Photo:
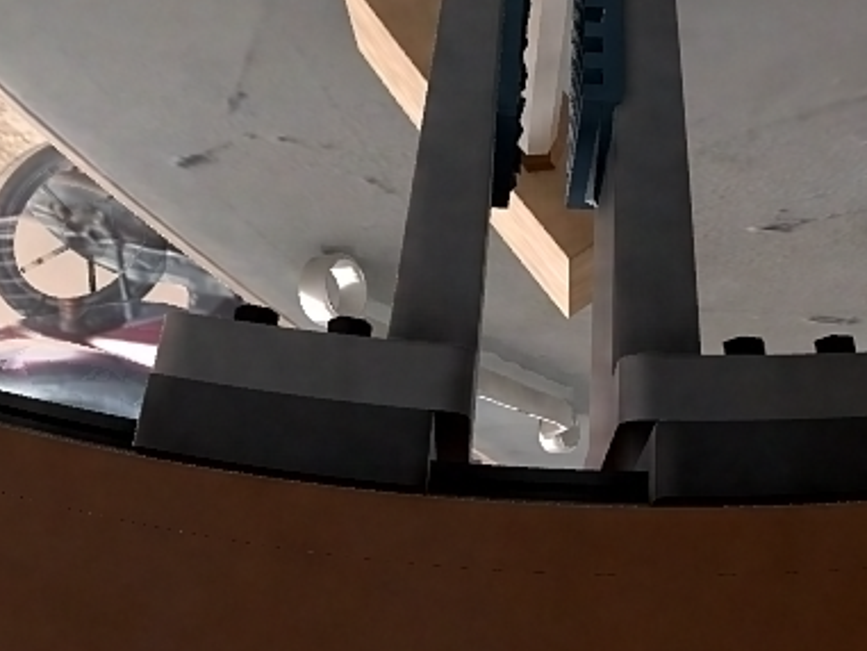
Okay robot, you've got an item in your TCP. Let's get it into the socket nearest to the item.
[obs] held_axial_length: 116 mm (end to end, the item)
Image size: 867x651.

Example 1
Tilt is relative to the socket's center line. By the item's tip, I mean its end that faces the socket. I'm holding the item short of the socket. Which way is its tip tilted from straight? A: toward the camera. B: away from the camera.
A
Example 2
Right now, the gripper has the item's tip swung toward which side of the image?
Left
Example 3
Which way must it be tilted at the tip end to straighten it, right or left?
right
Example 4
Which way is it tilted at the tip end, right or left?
left
